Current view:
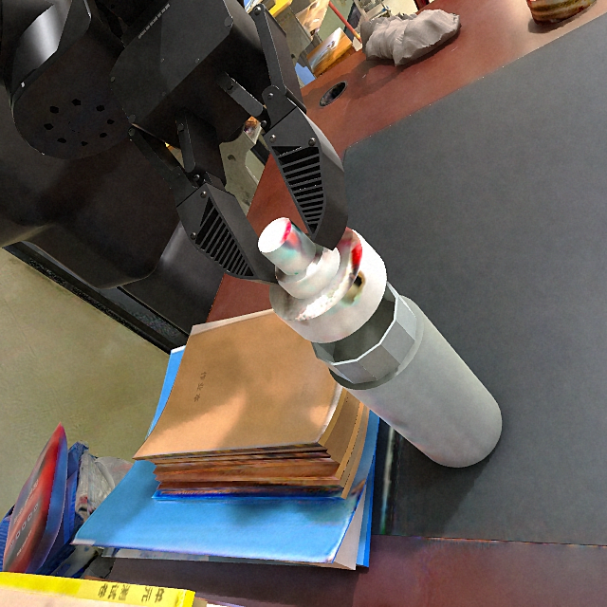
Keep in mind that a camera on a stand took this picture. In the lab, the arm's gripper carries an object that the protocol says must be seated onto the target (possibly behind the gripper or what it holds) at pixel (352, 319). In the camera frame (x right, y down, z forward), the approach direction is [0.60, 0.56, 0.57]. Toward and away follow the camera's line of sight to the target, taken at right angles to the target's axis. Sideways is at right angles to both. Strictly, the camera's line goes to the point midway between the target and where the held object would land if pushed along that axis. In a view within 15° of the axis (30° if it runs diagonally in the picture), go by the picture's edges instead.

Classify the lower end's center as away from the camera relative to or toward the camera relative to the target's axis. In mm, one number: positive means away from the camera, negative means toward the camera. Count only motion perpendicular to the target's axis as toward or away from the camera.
+17.8
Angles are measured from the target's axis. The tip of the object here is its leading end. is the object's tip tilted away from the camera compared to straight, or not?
yes
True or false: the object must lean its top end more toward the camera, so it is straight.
False
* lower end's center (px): (336, 292)
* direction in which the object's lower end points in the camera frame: [0.58, 0.48, 0.66]
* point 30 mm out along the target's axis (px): (319, 286)
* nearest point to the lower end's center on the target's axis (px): (345, 312)
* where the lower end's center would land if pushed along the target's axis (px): (342, 299)
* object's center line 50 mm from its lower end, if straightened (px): (278, 234)
